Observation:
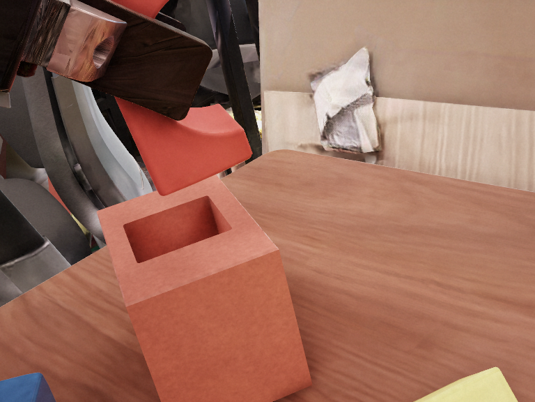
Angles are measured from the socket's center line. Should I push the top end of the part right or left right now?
Right
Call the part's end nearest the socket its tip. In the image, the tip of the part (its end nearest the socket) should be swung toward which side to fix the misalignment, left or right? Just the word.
left
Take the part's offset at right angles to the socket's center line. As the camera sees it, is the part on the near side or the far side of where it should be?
the near side
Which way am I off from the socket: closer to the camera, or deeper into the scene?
Closer to the camera.
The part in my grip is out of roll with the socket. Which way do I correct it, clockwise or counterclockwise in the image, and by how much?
Counterclockwise, by 2°.
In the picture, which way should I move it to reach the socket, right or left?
left
